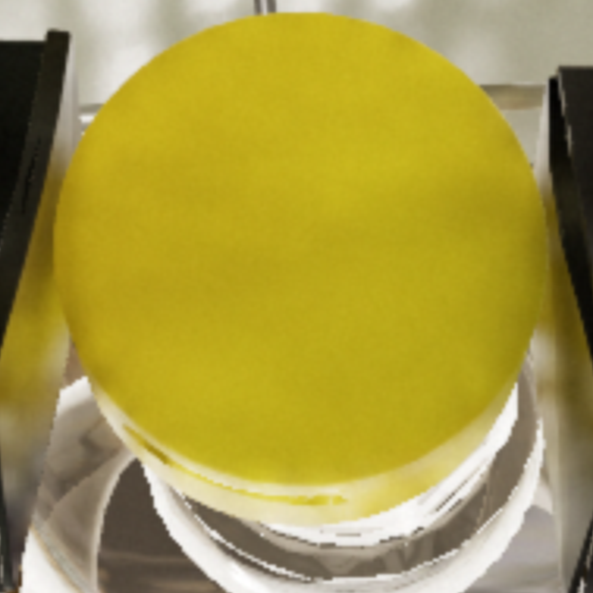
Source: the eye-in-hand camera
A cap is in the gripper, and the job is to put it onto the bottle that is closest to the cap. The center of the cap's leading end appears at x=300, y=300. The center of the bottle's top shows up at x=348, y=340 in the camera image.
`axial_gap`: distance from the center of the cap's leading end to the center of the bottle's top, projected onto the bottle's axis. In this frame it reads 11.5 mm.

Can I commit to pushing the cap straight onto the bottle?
Not yet. Move the cap 4 mm to the right. Then push it straight on.
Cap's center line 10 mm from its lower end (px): x=300, y=263
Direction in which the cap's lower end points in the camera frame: [0.02, 0.28, 0.96]
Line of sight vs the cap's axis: 15 degrees
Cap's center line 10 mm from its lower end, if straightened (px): x=302, y=263
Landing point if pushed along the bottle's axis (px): x=299, y=338
